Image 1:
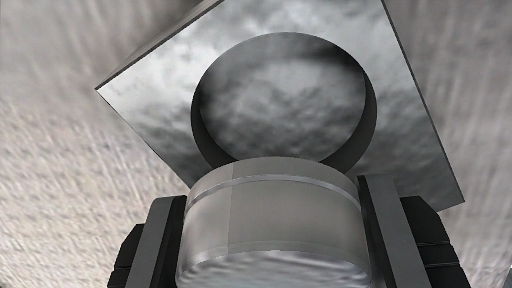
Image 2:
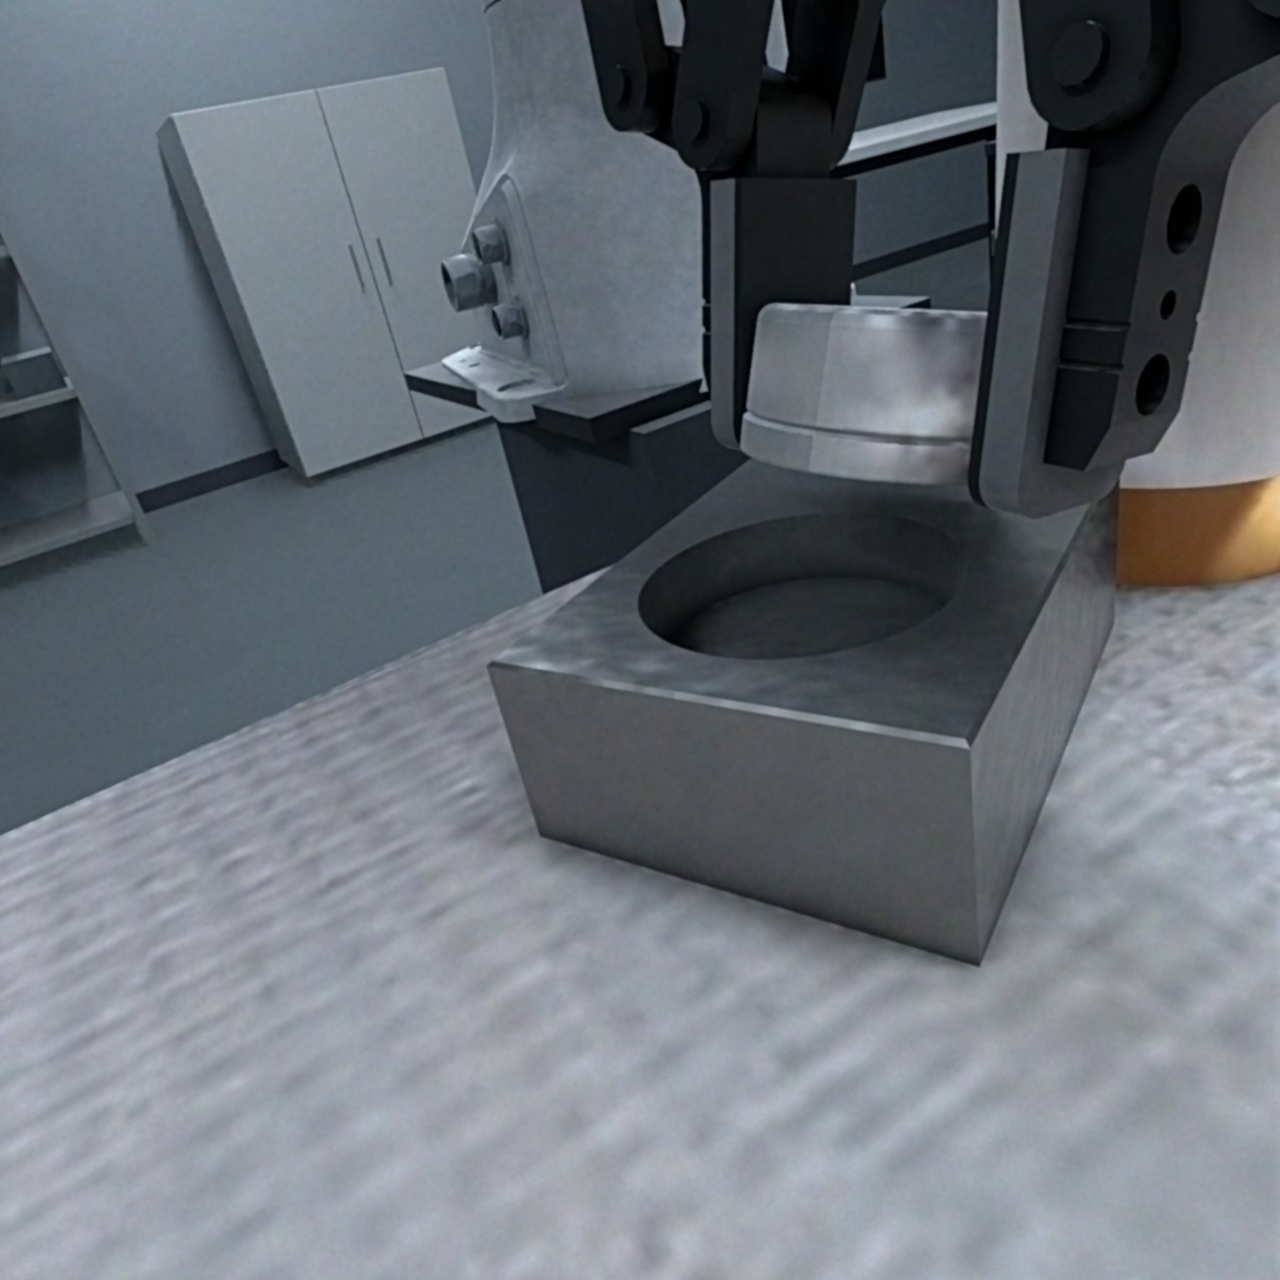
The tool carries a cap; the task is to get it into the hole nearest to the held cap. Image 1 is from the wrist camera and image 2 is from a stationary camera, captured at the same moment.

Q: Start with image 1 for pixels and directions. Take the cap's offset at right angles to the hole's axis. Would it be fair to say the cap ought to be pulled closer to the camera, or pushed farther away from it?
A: pulled
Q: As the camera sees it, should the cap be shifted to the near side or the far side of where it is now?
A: the near side
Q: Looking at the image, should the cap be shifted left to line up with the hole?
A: No
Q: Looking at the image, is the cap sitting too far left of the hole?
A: Yes
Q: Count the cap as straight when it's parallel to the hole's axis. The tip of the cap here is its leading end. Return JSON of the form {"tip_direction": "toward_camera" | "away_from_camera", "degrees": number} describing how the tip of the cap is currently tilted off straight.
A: {"tip_direction": "toward_camera", "degrees": 16}
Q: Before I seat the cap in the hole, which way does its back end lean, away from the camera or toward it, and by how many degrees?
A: Away from the camera, by 16 degrees.
